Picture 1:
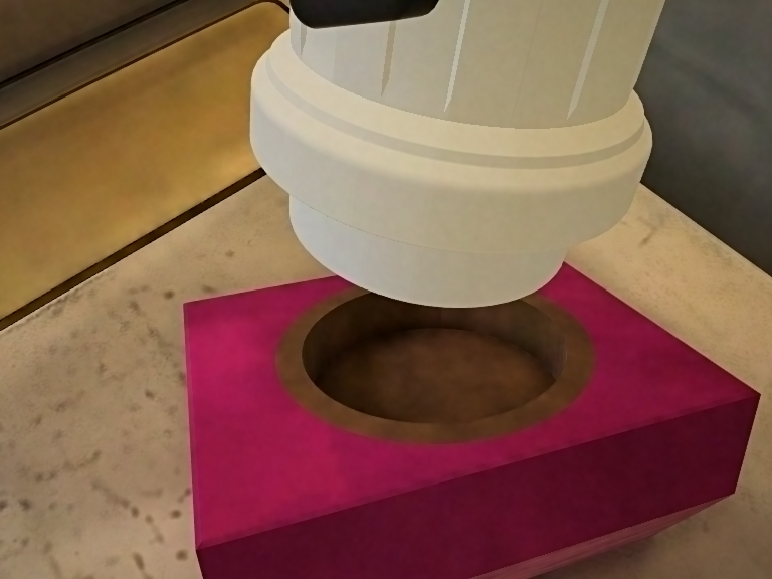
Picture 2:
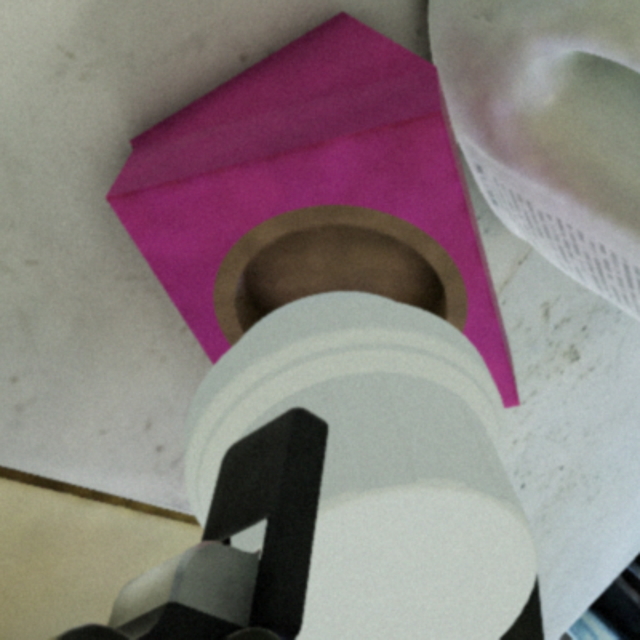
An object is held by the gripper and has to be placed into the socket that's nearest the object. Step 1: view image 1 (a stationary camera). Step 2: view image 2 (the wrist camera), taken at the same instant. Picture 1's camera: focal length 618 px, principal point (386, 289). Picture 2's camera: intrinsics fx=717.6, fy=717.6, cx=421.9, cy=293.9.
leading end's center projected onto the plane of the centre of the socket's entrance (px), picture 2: (342, 312)
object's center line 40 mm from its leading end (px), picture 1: (466, 19)
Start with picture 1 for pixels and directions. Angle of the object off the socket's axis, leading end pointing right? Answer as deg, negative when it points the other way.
-10
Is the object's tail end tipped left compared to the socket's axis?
no
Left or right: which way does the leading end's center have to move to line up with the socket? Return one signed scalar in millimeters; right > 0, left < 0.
+0.3
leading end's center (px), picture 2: (336, 390)
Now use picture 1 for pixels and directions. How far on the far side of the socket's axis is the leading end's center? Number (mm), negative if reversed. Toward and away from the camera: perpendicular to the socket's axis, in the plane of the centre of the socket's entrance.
-0.2
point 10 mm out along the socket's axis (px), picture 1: (431, 302)
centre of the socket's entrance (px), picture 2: (342, 311)
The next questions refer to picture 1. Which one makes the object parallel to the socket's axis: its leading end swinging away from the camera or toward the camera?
toward
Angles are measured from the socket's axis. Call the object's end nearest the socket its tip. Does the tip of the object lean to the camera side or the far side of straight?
It leans to the far side, by 12°.
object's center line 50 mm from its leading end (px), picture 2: (373, 542)
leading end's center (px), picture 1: (428, 218)
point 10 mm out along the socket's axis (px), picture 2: (340, 335)
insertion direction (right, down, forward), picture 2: [-0.03, -0.64, 0.77]
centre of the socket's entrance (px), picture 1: (432, 340)
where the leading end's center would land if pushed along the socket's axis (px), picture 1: (430, 340)
